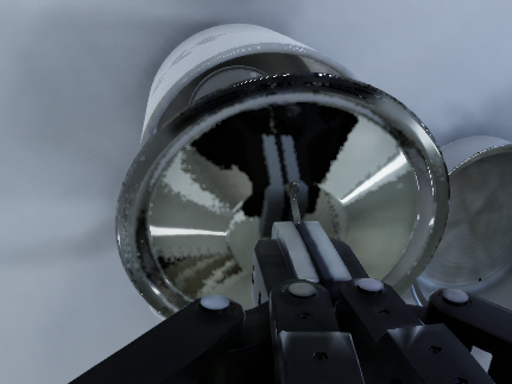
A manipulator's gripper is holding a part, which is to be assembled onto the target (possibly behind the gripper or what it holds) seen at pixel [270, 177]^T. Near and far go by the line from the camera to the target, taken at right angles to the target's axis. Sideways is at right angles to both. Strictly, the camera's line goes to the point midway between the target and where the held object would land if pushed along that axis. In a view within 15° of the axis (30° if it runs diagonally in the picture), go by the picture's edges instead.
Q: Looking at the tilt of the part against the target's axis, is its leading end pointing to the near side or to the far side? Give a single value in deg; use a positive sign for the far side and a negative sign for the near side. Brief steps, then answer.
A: If it were straight, the part would be seen about 25° from end-on
It's seen about 39° from end-on
Its tail end leans 39 - 25 = 14° to the far side, so its leading end points to the near side
So: -14
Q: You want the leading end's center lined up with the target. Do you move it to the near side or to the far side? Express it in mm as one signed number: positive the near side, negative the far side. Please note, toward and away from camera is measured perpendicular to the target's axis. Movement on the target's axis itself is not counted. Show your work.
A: Leading end at (286, 226), target at (270, 177)
Gap along the axis ≈ 11.7 mm
Pushed straight on, it lands at (280, 212)
Its miss has a component of 36.0 px to the far side
Scale that way ≈ 3.04 px/mm
Offset = 36.0 / 3.04 = 11.8 mm
So: +11.8
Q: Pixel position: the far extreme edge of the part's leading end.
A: (331, 314)
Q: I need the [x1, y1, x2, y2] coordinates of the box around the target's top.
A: [137, 43, 396, 294]
